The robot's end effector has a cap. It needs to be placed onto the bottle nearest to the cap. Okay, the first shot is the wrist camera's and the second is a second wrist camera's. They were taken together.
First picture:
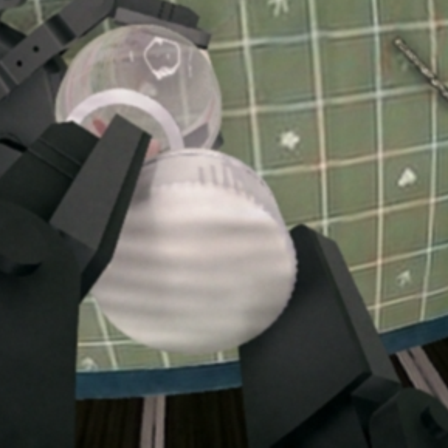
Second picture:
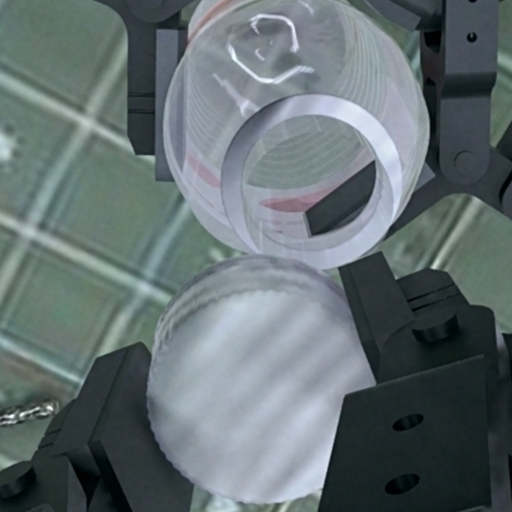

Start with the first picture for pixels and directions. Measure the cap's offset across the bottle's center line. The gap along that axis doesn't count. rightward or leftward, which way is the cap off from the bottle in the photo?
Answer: rightward
